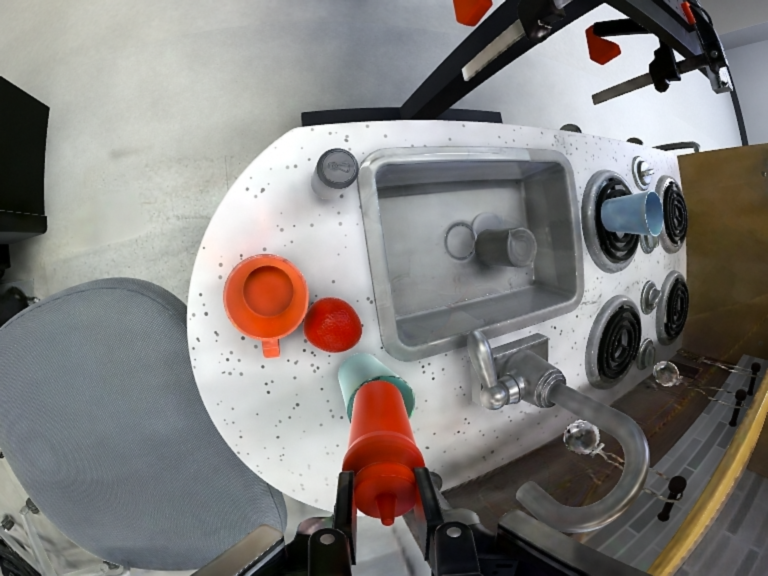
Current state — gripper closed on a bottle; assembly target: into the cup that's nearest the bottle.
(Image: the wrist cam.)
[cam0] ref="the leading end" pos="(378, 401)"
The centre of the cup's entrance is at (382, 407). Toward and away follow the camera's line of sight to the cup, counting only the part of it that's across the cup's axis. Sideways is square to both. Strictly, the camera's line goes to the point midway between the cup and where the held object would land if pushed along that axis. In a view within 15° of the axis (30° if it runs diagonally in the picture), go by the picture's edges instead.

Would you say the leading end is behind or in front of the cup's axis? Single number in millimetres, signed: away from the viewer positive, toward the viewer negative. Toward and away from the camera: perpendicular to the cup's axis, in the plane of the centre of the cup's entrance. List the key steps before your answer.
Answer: Leading end at (378, 401), cup at (382, 407)
Gap along the axis ≈ 8.7 mm
Pushed straight in, it lands at (374, 395)
Its miss has a component of 13.9 px toward the viewer
Scale that way ≈ 1.27 px/mm
Offset = 13.9 / 1.27 = 10.9 mm
So: -10.9
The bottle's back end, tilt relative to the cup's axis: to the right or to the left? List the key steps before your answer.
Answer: Leading end at (378, 401)
50 mm back along its center line: (381, 445)
If it were straight, that would be at (405, 441)
The difference has a component of 22.0 px to the left
At about 1.95 px/mm, that's 22.0 / 1.95 = 11.3 mm
Its back end leans asin(11.3 / 50) = 13° that way, so its leading end points to the right
So: Left
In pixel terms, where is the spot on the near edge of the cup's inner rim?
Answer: (365, 382)
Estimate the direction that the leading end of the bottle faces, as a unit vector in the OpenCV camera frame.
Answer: [-0.05, -0.14, 0.99]
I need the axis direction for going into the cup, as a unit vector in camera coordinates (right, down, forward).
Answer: [-0.29, -0.11, 0.95]
